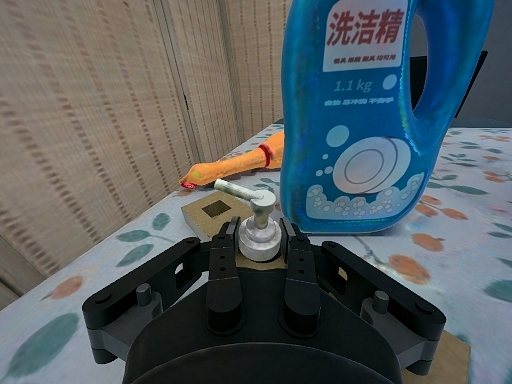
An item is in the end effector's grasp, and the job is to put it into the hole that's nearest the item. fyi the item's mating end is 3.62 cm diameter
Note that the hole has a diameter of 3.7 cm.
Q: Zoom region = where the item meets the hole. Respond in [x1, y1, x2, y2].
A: [190, 130, 330, 270]
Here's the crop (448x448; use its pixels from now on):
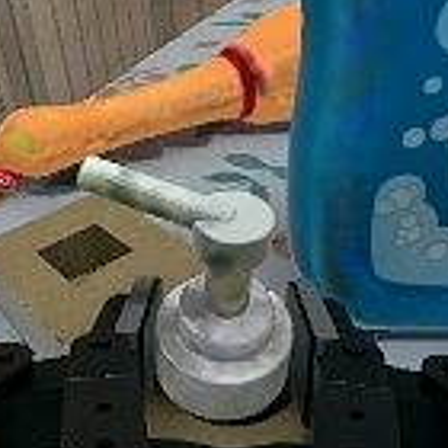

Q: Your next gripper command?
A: Tilt the item's top 6° left and 8° away from the camera, pivoting on its lower end. Move the item 3.4 mm right and 0.7 mm towards the camera. Then slide it straight in.
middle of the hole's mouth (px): (234, 369)
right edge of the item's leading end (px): (286, 360)
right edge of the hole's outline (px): (301, 365)
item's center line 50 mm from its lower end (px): (233, 224)
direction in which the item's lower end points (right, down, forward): [-0.04, 0.78, 0.63]
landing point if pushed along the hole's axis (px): (221, 368)
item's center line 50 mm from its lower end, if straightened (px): (210, 207)
